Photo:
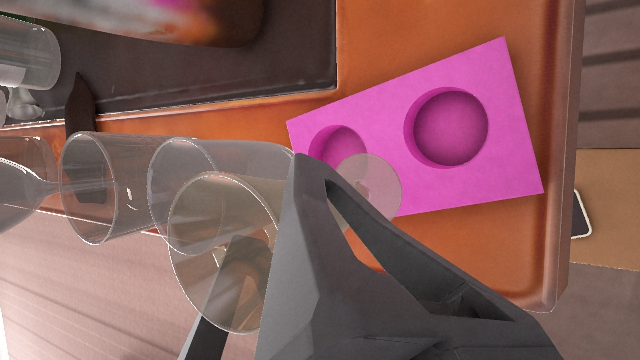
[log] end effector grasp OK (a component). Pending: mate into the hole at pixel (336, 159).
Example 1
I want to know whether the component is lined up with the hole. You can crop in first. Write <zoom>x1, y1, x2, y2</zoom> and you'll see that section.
<zoom>180, 0, 540, 360</zoom>
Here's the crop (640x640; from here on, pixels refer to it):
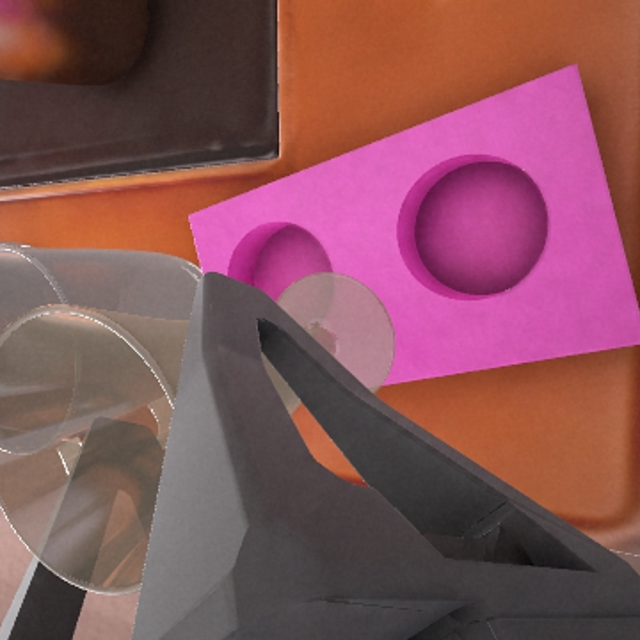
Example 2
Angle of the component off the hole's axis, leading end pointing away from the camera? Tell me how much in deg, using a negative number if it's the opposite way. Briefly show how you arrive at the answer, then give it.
If it were straight, the component would be seen about 25° from end-on
It's seen about 25° from end-on
Its rear end leans 25 - 25 = 0°
So: 0
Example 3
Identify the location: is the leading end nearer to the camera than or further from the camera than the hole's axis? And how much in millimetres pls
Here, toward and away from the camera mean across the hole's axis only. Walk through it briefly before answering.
Leading end at (329, 340), hole at (277, 282)
Gap along the axis ≈ 18.9 mm
Pushed straight in, it lands at (352, 331)
Its miss has a component of 61.5 px nearer to the camera
Scale that way ≈ 2.64 px/mm
Offset = 61.5 / 2.64 = 23.3 mm
So: 23.3 mm nearer
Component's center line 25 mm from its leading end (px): (292, 353)
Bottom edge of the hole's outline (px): (291, 341)
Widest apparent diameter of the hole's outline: 121 px
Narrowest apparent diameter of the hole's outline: 106 px
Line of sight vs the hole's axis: 29°
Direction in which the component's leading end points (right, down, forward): [0.52, -0.12, 0.85]
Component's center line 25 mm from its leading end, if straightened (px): (292, 353)
